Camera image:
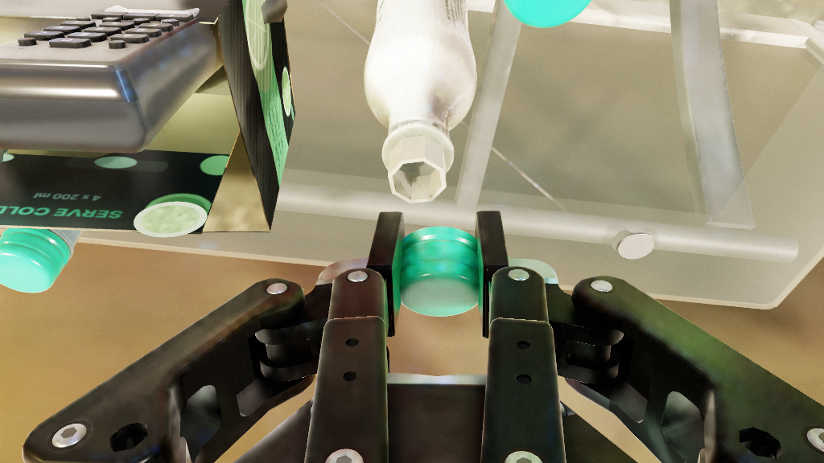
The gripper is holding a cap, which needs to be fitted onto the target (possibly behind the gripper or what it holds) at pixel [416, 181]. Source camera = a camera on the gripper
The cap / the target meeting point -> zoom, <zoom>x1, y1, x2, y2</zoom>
<zoom>330, 90, 570, 330</zoom>
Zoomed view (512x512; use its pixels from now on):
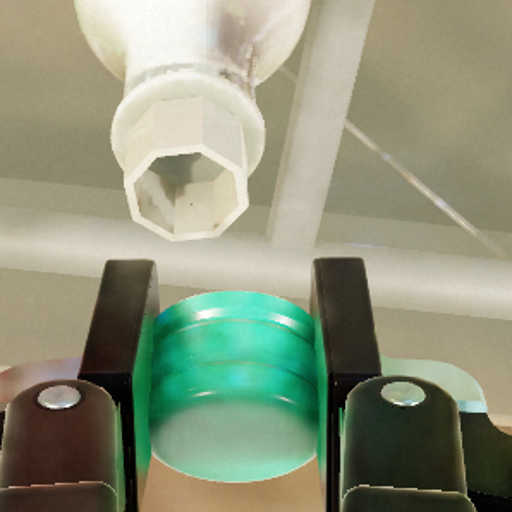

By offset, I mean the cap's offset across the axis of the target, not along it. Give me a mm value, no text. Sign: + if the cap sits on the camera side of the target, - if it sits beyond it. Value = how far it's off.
-2.9

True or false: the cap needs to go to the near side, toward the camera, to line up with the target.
True

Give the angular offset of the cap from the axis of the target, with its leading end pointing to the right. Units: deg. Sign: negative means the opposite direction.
0

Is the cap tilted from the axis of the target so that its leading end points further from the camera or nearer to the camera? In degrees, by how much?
Nearer, 10°

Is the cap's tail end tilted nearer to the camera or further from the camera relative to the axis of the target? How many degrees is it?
Further, 10°

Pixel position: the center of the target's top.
[185, 194]

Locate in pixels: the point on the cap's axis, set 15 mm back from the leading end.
[234, 432]

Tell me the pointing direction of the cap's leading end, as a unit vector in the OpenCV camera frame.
[0.03, -0.80, 0.60]

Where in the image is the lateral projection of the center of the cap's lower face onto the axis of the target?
[182, 327]

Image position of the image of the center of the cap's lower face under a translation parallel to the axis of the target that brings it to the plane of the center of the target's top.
[231, 209]

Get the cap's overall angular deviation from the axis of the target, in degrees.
10°
